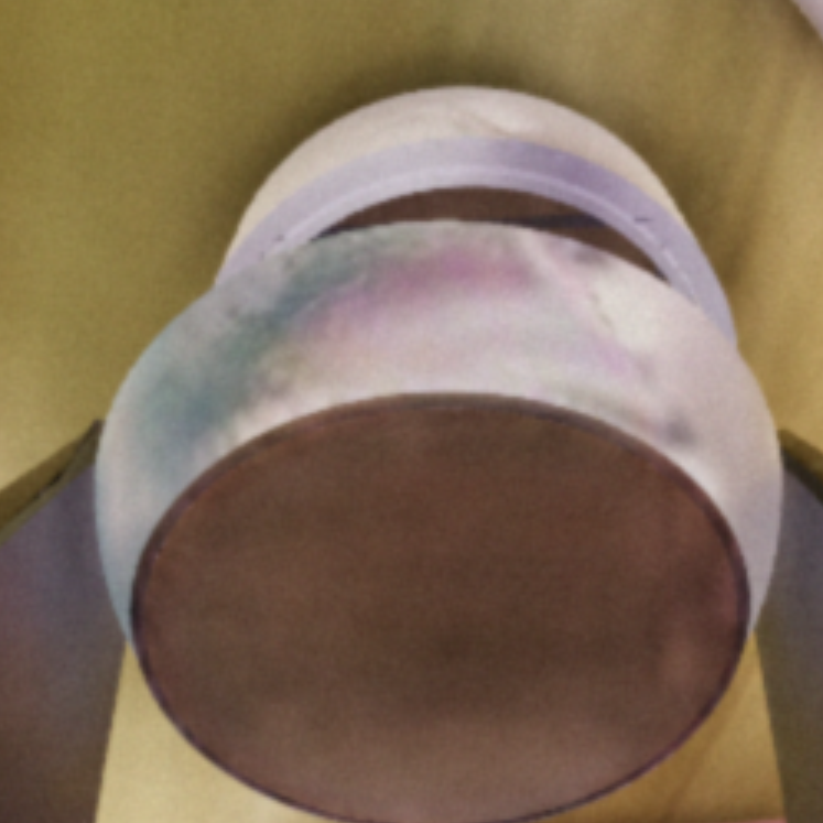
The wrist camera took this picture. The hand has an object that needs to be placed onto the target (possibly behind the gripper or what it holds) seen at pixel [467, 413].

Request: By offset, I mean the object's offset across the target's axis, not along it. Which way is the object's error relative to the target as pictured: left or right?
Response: Left
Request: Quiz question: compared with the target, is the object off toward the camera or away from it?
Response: Toward it
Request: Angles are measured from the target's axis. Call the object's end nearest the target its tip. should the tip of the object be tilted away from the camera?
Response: yes
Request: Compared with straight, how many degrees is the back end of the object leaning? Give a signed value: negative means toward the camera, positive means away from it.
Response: +3°
